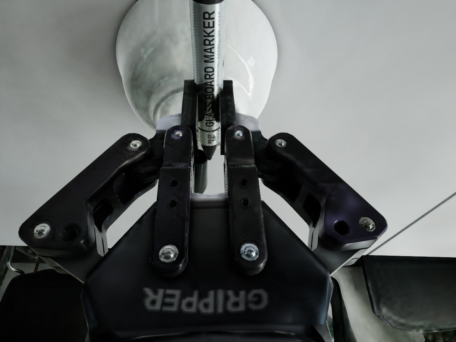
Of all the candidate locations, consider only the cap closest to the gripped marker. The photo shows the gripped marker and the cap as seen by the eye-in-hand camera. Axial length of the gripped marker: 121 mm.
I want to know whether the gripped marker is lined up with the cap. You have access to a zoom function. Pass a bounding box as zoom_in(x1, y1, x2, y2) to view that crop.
zoom_in(160, 120, 260, 220)
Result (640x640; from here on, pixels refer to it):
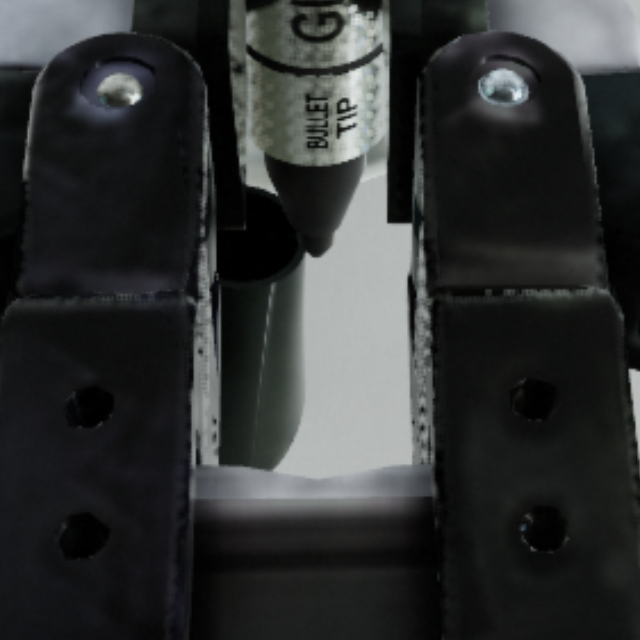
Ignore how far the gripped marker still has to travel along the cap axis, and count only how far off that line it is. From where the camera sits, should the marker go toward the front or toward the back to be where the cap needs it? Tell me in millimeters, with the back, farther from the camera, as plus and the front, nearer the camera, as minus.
+7.2 mm
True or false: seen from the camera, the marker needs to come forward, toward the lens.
False
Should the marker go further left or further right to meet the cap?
left
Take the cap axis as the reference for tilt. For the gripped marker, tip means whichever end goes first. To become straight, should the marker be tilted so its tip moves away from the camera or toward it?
It should be tilted so its tip moves toward the camera.
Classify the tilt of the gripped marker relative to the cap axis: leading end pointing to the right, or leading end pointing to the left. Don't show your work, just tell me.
right
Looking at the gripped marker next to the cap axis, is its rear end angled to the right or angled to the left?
left
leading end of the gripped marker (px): (316, 254)
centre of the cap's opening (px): (239, 235)
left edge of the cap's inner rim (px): (180, 227)
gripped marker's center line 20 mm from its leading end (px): (315, 131)
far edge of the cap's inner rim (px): (246, 191)
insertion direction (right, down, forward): [-0.15, 0.61, 0.78]
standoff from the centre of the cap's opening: 7.0 mm
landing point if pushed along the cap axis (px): (310, 294)
